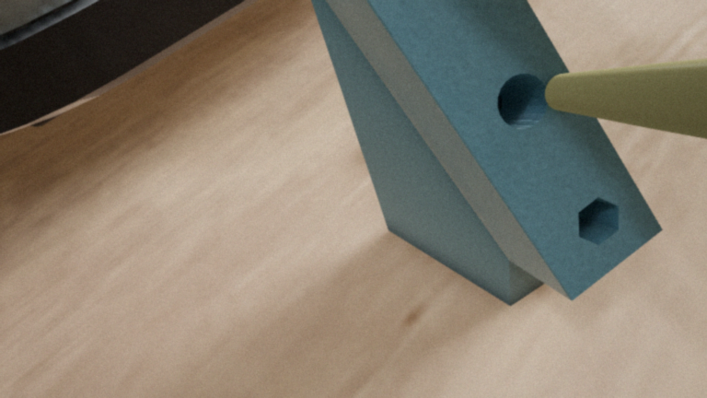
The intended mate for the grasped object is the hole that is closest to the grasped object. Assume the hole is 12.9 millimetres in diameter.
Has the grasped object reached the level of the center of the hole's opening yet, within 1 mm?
Yes
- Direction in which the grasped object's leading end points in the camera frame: [-0.16, -0.25, 0.96]
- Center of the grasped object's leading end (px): (561,92)

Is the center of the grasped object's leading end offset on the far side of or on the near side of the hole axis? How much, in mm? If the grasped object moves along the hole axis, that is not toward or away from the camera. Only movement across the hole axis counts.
Far side, 10 mm

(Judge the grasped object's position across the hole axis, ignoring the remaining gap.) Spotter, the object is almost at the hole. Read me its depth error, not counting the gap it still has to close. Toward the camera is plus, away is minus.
-10 mm
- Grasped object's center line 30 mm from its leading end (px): (659,96)

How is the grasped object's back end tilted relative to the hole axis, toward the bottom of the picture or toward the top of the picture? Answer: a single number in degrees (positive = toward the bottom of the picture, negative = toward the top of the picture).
4
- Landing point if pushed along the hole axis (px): (560,92)
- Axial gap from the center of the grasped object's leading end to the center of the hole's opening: 0 mm
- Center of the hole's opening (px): (523,101)
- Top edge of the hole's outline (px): (523,73)
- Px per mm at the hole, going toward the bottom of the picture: 4.3

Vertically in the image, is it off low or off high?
High

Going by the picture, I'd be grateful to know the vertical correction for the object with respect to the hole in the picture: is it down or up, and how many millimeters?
Down, 2 mm
